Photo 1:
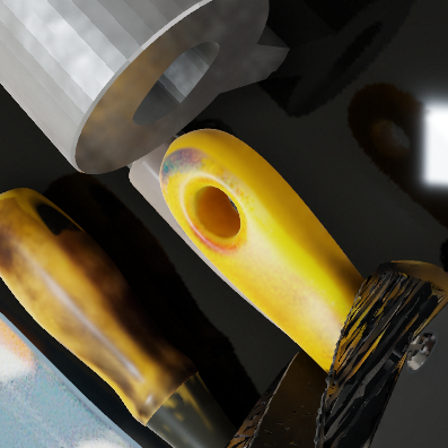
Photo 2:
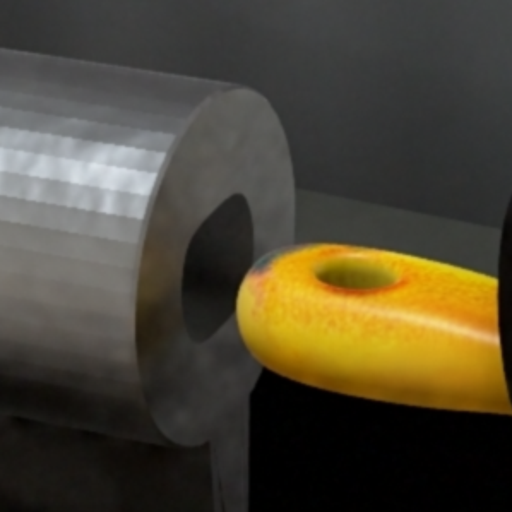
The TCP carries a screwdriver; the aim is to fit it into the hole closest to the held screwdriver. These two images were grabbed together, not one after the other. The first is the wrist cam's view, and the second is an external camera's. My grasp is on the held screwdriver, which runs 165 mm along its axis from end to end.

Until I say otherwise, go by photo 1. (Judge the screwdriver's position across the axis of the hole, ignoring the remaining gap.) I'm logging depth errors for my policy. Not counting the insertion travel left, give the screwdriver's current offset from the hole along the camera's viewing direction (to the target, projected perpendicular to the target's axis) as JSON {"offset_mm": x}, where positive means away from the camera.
{"offset_mm": 2.7}
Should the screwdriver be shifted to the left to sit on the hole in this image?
No
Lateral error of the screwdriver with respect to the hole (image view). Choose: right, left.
Left
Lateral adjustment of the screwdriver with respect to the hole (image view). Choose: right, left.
Right
